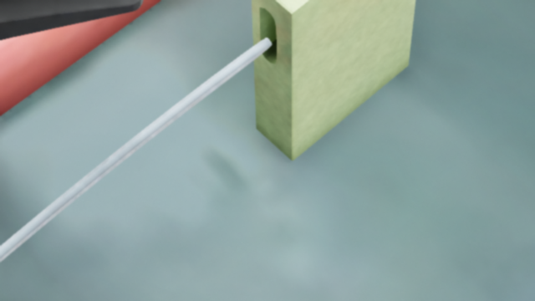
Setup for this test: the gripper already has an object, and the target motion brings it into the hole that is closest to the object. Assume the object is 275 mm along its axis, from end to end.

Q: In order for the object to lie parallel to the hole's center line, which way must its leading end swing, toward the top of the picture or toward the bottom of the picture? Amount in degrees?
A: 0°
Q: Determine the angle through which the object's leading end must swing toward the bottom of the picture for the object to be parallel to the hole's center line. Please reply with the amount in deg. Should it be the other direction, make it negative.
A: 0
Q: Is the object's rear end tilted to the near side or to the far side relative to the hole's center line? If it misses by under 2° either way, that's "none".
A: none
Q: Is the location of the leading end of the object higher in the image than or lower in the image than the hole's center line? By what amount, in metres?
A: lower, 0.0012 m
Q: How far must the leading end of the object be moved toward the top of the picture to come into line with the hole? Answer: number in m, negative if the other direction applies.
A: 0.0012
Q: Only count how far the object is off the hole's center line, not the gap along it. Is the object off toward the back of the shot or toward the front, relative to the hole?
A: Toward the front
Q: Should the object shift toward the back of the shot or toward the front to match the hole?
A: Toward the back
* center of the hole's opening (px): (268, 36)
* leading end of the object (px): (268, 42)
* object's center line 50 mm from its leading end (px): (132, 147)
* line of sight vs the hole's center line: 67°
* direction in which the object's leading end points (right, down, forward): [0.73, -0.59, 0.35]
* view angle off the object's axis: 67°
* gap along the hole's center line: 0.0022 m
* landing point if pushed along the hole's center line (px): (274, 37)
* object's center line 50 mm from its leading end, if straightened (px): (133, 148)
